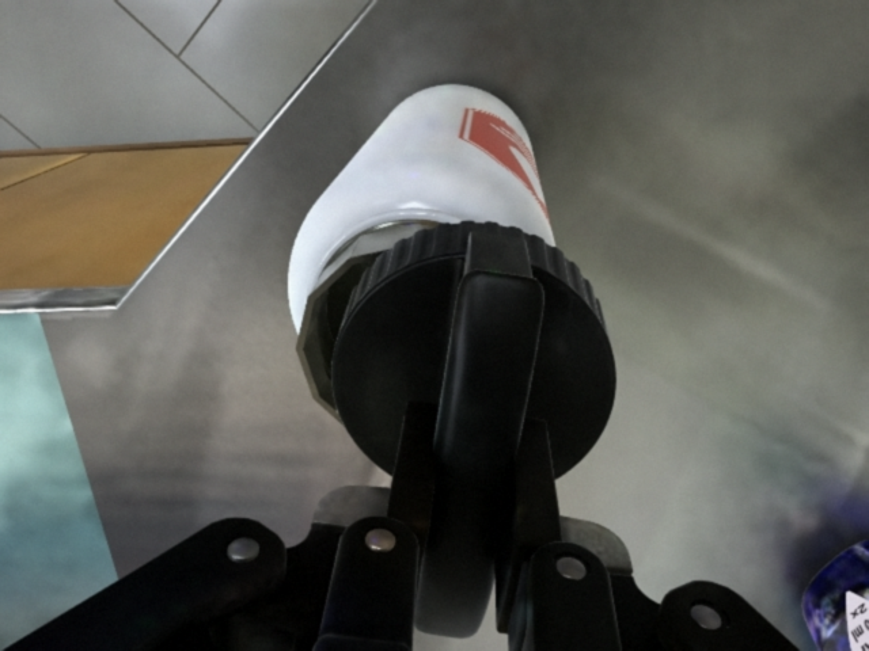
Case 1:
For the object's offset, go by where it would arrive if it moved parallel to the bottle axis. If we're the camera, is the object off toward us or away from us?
toward us
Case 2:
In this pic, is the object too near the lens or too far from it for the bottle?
Too near
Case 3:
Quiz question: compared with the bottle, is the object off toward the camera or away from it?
Toward it
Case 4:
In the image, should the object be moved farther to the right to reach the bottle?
No
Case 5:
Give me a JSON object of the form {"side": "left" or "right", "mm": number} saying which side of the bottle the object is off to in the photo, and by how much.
{"side": "right", "mm": 16.8}
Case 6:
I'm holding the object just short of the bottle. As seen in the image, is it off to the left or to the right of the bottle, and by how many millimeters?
To the right, 16.8 mm
